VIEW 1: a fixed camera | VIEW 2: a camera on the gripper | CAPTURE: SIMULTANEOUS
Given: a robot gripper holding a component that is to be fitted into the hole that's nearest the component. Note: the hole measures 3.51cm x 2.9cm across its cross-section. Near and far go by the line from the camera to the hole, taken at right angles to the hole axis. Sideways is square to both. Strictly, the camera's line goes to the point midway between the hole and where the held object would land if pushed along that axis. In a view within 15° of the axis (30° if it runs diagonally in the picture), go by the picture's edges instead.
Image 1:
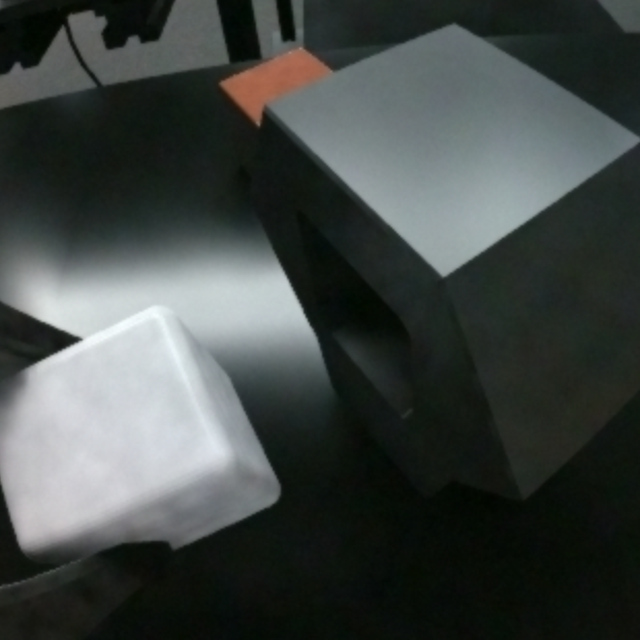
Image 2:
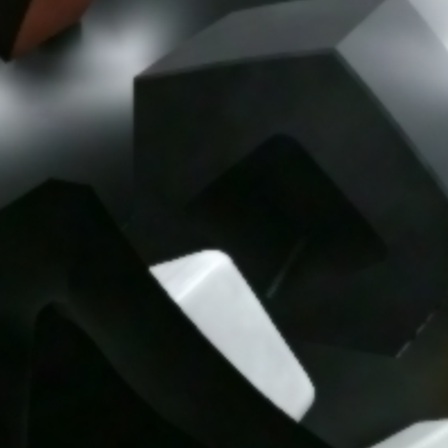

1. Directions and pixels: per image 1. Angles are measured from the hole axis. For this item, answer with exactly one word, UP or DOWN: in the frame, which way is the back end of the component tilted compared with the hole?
UP
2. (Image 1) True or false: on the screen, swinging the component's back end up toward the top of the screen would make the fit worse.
True
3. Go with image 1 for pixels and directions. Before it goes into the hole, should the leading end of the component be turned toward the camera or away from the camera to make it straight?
away
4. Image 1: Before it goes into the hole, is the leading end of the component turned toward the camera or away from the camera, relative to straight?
toward
